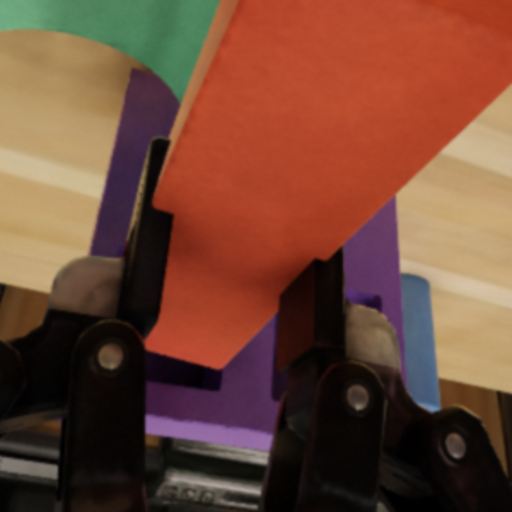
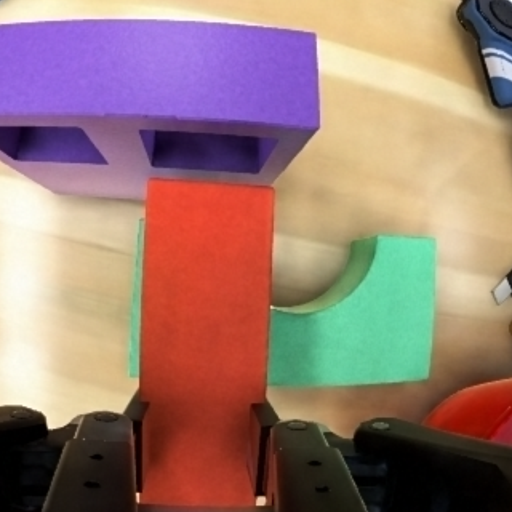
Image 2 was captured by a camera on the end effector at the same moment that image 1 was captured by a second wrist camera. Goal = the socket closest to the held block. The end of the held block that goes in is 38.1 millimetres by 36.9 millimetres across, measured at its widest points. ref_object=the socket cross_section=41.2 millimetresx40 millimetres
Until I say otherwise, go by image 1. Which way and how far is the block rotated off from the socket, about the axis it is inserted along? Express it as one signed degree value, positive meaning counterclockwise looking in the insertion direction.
-6°

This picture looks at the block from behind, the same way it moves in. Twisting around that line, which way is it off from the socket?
Clockwise.

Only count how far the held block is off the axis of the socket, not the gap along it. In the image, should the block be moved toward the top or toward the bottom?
Bottom

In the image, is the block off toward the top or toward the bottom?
Top

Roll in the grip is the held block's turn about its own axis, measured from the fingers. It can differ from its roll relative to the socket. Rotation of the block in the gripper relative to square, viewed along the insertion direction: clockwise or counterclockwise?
Clockwise
